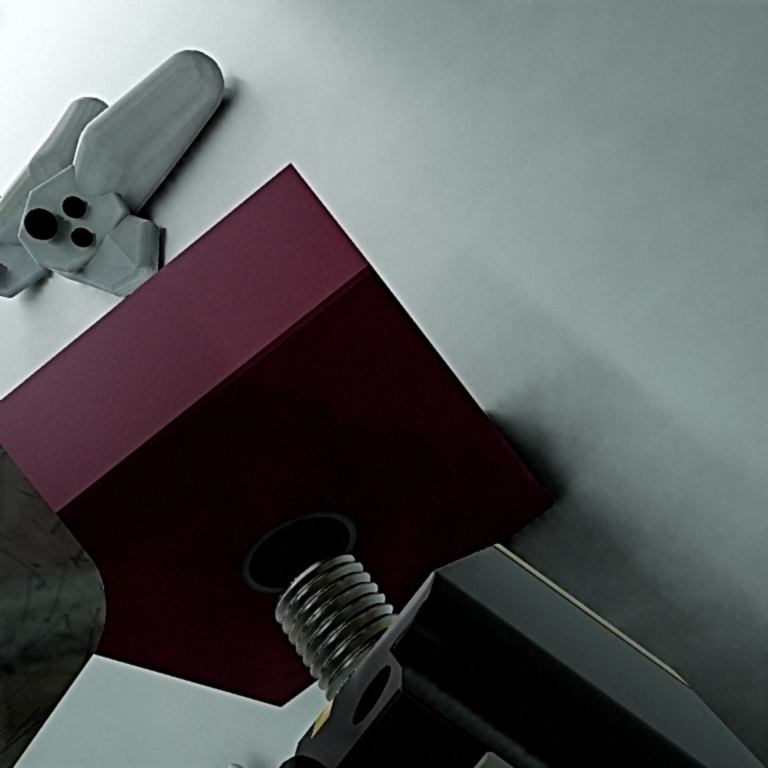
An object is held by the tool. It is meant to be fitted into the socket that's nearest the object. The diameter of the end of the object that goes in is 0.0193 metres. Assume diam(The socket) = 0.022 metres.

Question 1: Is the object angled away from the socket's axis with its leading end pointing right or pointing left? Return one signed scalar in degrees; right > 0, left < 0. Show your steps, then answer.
Leading end at (312, 582)
10 mm back along its center line: (341, 624)
If it were straight, that would be at (331, 625)
The difference has a component of 9.7 px right
At about 5.42 px/mm, that's 9.7 / 5.42 = 1.8 mm
Its rear end leans asin(1.8 / 10) = 10° that way, so its leading end points left
Final answer: -10

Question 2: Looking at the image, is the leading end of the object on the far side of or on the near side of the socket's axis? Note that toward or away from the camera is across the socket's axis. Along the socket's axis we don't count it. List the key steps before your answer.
Leading end at (312, 582), socket at (300, 553)
Gap along the axis ≈ 9.0 mm
Pushed straight in, it lands at (297, 547)
Its miss has a component of 7.1 px to the near side
Scale that way ≈ 2.73 px/mm
Offset = 7.1 / 2.73 = 2.6 mm
Final answer: Near side

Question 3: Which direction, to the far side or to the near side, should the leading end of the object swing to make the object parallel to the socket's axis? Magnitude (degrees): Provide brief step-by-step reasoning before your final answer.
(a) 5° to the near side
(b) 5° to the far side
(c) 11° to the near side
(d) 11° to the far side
If it were straight, the object would be seen about 59° from end-on
It's seen about 70° from end-on
Its rear end leans 70 - 59 = 11° to the far side, so its leading end points to the near side
Final answer: d

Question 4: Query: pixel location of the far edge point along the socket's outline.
(311, 579)

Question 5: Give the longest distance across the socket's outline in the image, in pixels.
108

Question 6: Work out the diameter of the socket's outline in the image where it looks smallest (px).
59

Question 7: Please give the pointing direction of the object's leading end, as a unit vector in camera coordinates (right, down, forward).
[-0.59, -0.65, 0.48]
